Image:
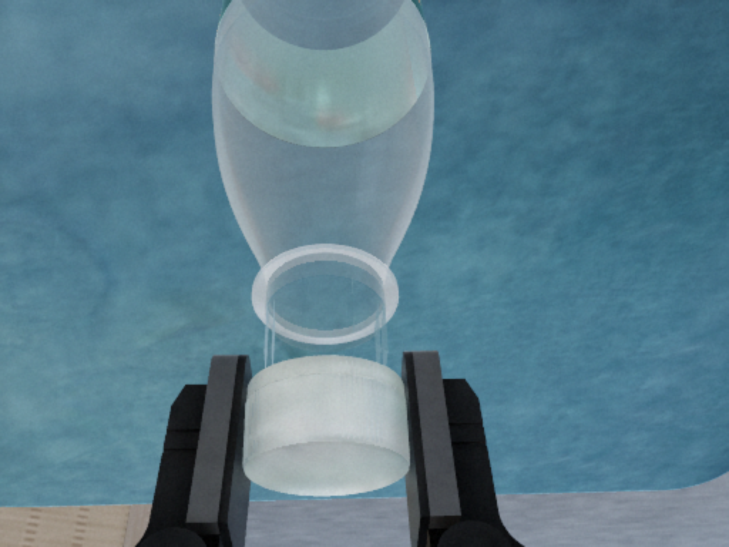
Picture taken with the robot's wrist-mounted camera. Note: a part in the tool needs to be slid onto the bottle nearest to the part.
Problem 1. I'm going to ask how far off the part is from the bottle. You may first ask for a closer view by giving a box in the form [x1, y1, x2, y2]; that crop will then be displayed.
[230, 260, 480, 510]
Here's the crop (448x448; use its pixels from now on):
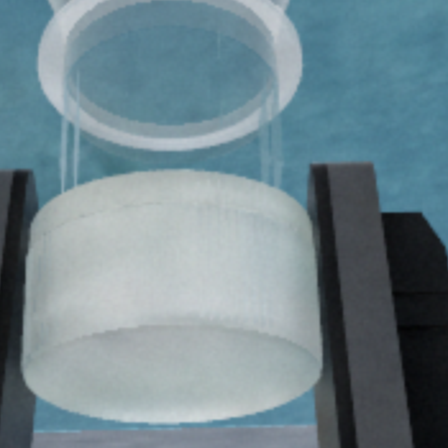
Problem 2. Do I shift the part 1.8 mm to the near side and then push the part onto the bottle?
No. Tilt the part's tail end 10° to the near side, pivoting on its leading end. Then make that move, and push it straight on.
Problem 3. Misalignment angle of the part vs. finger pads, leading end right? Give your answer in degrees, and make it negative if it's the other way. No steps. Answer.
-1
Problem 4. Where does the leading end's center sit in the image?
(171, 231)
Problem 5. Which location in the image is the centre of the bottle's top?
(171, 188)
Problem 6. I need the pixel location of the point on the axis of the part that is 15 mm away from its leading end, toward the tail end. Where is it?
(172, 365)
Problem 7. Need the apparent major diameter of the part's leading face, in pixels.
281 px
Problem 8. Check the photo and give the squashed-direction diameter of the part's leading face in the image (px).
116 px
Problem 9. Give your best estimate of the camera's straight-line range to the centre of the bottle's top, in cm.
16.0 cm
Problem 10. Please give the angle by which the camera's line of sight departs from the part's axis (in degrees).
66°
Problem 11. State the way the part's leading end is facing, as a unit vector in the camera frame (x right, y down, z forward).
[-0.03, -0.84, 0.53]
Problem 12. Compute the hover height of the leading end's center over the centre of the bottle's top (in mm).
4.5 mm
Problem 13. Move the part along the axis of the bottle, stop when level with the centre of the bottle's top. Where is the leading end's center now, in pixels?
(171, 198)
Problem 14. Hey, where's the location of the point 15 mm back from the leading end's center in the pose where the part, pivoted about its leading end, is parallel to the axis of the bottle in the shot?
(172, 354)
